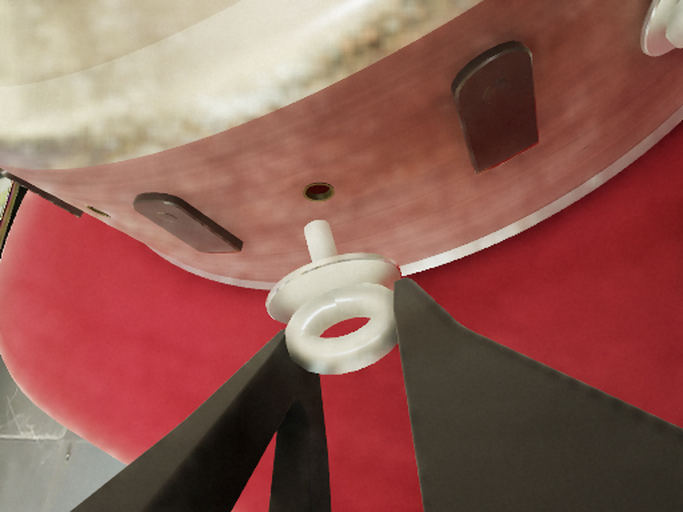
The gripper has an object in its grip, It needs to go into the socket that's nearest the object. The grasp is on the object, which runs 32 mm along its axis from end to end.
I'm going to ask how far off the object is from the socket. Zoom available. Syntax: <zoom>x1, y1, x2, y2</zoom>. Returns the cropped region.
<zoom>200, 30, 550, 380</zoom>
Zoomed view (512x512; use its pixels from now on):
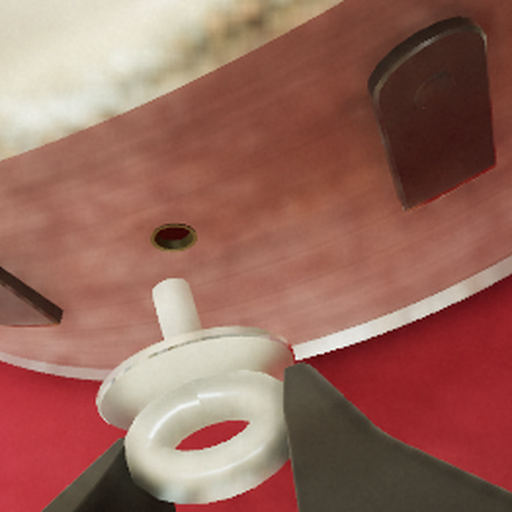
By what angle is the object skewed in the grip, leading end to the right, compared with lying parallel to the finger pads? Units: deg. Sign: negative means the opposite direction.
-4
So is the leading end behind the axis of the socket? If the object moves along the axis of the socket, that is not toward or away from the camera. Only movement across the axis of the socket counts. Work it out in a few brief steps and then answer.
Leading end at (170,289), socket at (173,239)
Gap along the axis ≈ 14.5 mm
Pushed straight in, it lands at (166,210)
Its miss has a component of 29.4 px toward the viewer
Scale that way ≈ 3.66 px/mm
Offset = 29.4 / 3.66 = 8.0 mm
Final answer: no
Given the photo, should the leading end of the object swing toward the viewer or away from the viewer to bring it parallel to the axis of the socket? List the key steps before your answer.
If it were straight, the object would be seen about 60° from end-on
It's seen about 57° from end-on
Its back end leans 60 - 57 = 3° toward the viewer, so its leading end points away from the viewer
Final answer: toward
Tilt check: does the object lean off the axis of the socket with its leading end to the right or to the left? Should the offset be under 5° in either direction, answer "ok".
left
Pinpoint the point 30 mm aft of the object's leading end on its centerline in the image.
(226,483)
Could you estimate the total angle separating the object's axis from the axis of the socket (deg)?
12°
